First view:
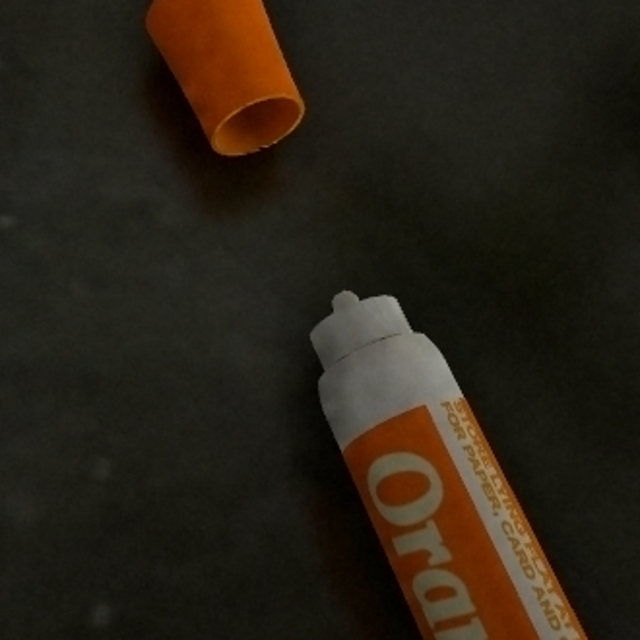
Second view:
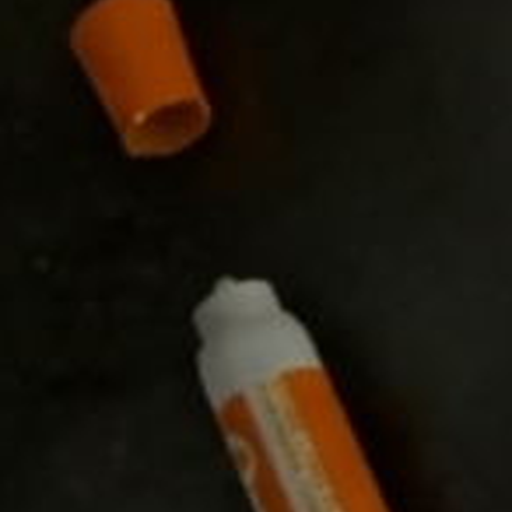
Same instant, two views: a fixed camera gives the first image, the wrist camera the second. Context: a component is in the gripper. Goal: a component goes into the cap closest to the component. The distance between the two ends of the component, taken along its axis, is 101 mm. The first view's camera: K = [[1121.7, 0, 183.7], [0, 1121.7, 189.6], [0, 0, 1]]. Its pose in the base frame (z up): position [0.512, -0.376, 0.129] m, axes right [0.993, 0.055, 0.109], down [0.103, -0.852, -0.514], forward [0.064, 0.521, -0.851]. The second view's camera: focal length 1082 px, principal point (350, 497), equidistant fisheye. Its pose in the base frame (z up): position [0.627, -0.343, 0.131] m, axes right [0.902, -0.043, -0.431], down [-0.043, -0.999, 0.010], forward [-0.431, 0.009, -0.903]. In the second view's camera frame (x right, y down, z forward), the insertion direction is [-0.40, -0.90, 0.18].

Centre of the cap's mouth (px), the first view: (257, 126)
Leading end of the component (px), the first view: (340, 292)
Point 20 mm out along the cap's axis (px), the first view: (312, 240)
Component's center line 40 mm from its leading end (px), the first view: (480, 586)
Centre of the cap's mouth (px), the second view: (167, 129)
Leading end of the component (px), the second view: (222, 279)
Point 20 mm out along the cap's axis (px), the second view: (211, 228)
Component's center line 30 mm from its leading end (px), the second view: (299, 459)
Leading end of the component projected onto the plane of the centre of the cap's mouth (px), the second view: (155, 127)
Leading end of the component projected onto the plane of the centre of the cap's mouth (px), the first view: (256, 117)
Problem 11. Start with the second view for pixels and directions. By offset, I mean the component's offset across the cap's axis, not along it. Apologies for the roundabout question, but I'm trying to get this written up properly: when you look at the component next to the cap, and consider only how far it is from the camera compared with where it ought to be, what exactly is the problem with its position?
It's too close to the camera
